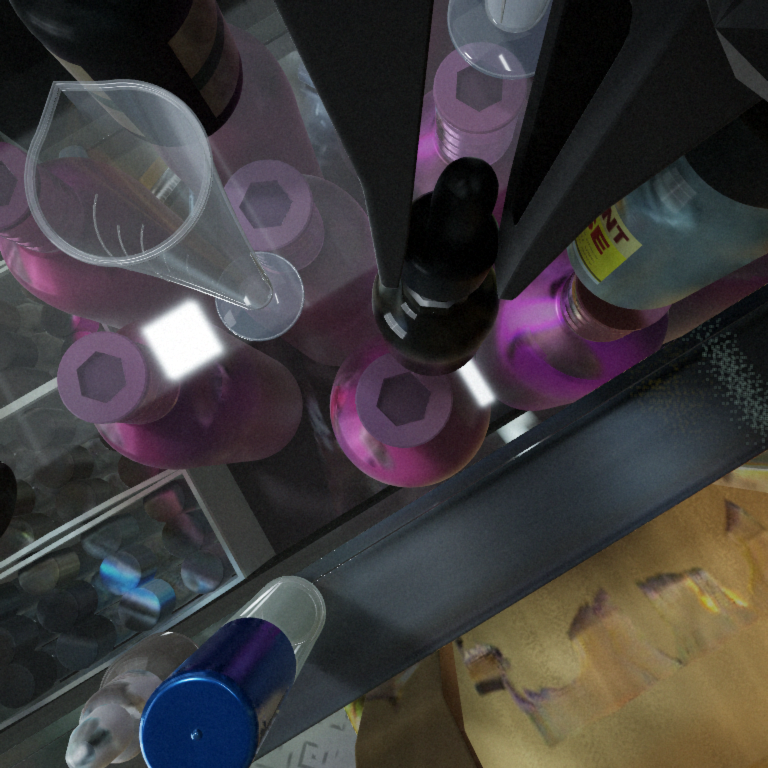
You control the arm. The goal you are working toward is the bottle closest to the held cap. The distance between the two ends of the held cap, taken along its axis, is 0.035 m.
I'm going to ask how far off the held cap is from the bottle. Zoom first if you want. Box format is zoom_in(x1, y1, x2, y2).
zoom_in(340, 120, 540, 320)
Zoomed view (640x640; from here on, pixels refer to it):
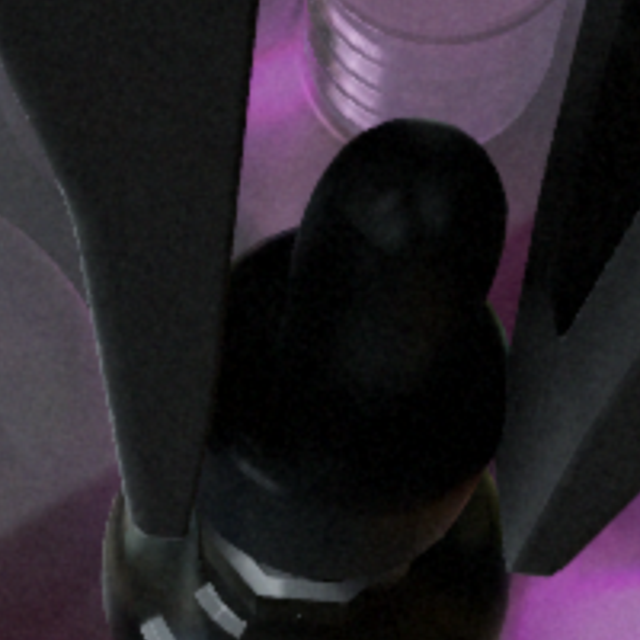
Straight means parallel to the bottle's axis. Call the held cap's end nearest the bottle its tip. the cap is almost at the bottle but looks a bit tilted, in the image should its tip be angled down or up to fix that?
its tip should be angled up.
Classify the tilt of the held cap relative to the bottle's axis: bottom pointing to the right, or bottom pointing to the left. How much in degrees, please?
8° left
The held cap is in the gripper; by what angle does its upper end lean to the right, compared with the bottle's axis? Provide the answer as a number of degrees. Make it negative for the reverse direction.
8
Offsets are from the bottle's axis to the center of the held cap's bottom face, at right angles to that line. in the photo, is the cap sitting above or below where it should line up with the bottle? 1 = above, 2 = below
1
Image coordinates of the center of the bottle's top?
(312, 493)
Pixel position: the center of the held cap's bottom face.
(323, 441)
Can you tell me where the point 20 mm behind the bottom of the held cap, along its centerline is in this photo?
(376, 304)
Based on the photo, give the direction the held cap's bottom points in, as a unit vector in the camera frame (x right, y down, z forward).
[-0.08, 0.25, 0.97]
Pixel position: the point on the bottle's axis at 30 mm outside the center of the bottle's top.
(323, 370)
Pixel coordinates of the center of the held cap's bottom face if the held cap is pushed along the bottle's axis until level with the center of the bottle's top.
(321, 464)
